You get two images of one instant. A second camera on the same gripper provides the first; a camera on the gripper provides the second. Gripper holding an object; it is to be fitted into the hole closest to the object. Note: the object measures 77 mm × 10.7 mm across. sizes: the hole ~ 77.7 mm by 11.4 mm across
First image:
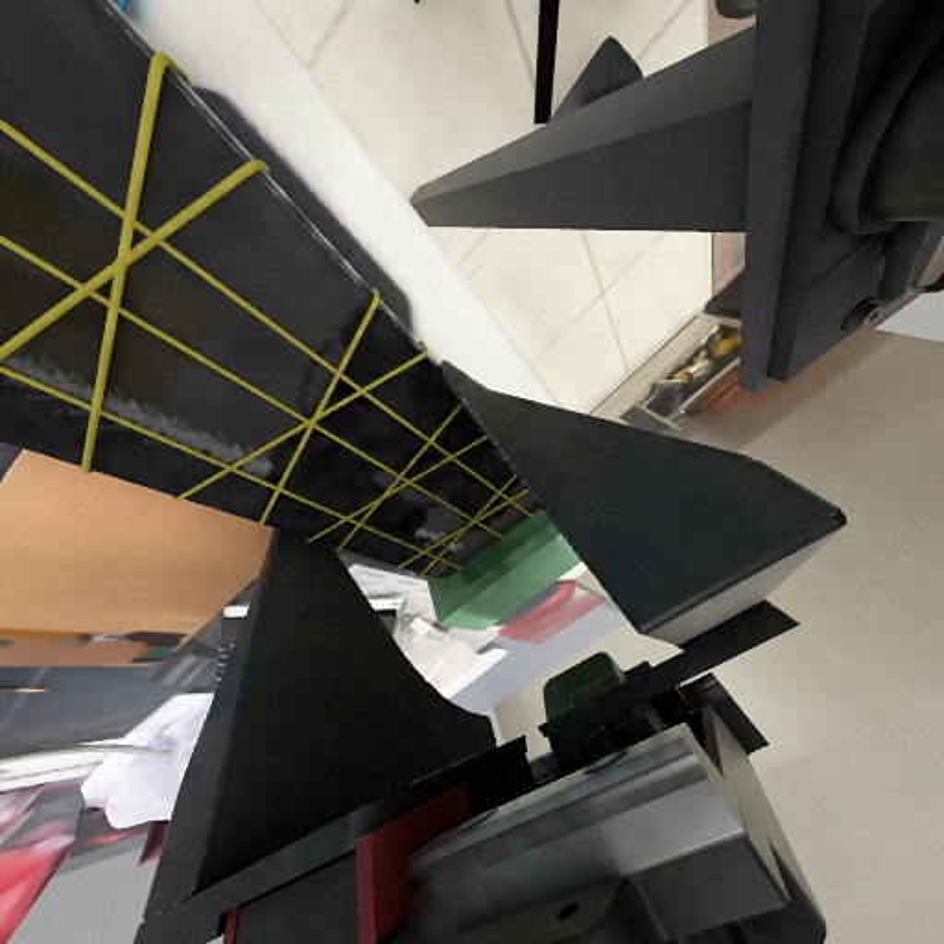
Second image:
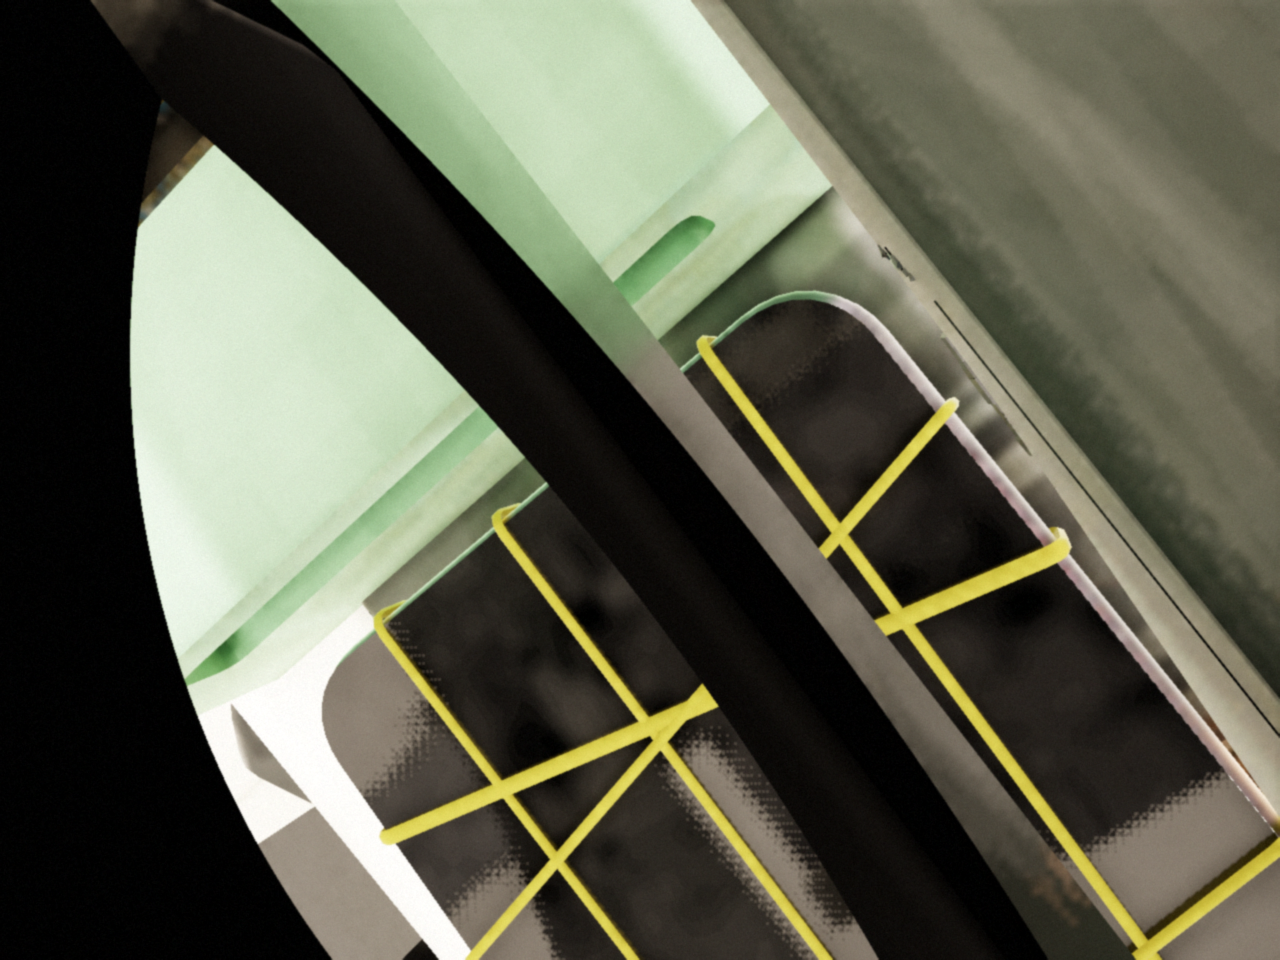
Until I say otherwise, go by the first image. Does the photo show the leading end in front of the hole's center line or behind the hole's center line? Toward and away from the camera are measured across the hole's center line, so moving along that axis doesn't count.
Behind
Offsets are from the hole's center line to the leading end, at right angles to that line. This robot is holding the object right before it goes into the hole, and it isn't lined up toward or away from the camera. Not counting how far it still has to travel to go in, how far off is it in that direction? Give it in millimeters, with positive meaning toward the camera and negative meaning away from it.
-6 mm
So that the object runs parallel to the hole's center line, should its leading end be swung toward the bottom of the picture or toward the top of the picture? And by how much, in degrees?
Up, 0.4°
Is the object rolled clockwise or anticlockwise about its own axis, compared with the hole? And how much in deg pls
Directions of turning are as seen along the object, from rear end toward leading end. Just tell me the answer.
Clockwise, 0.7°
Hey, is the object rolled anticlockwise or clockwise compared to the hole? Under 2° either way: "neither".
neither
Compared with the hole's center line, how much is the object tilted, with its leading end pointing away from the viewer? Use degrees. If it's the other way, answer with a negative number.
+0.2
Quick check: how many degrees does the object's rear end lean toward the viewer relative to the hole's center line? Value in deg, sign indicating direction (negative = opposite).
+0.2
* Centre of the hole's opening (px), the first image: (515,537)
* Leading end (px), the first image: (495,536)
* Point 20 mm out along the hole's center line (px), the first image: (496,525)
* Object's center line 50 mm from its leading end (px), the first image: (431,498)
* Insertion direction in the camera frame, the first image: [0.58, 0.46, 0.68]
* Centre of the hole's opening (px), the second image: (427,473)
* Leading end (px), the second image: (533,484)
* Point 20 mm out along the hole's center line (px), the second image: (543,627)
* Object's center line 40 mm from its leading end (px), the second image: (769,799)
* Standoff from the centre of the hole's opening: 8 mm
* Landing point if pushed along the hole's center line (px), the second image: (490,427)
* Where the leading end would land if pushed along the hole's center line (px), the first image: (502,540)
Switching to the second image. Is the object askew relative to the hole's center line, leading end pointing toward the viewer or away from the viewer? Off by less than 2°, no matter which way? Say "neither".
neither
